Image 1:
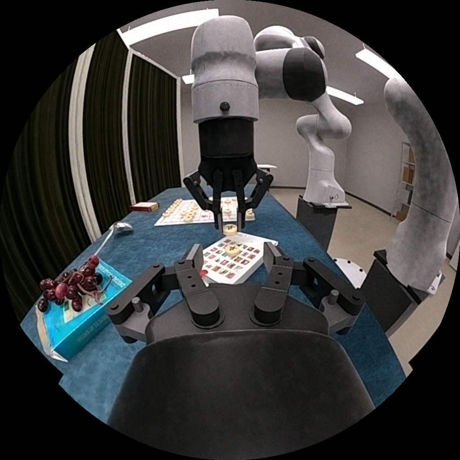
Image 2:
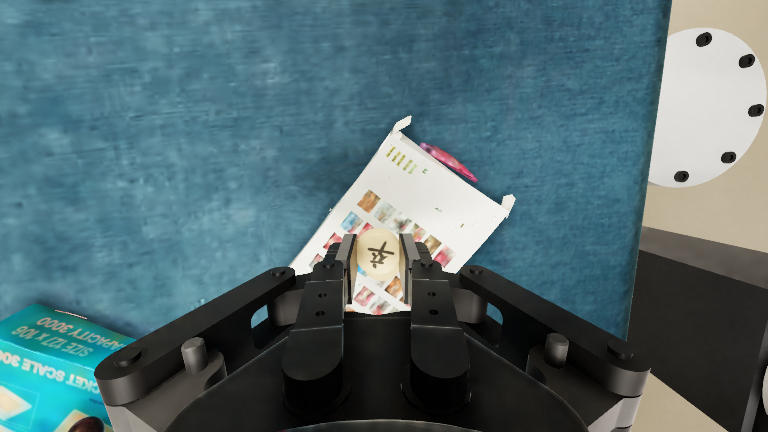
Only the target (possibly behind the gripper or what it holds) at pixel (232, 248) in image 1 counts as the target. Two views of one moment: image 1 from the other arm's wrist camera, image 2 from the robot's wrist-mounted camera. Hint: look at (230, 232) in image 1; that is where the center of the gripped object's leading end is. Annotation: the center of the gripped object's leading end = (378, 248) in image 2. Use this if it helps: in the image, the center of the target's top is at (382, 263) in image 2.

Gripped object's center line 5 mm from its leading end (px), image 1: (230, 229)
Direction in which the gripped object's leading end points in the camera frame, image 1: [0.03, 0.86, 0.51]
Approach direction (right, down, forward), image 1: [0.03, 0.90, 0.44]
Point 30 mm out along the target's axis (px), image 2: (383, 281)
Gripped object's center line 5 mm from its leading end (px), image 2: (378, 251)
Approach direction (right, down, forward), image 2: [-0.02, -0.16, 0.99]
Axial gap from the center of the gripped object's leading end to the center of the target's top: 21.7 mm
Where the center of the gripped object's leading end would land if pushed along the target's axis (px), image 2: (378, 239)
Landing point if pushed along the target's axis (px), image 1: (230, 243)
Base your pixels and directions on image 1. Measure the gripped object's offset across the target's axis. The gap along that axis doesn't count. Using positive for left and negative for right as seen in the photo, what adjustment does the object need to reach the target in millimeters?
-2.5 mm
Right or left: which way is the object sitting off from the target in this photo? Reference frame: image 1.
left
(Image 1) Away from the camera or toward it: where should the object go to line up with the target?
Toward it
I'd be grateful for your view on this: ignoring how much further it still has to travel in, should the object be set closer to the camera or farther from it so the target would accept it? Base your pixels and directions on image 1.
closer
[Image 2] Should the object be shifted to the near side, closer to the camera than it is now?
No
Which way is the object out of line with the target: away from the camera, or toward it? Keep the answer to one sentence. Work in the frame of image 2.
It is out of line toward the camera.
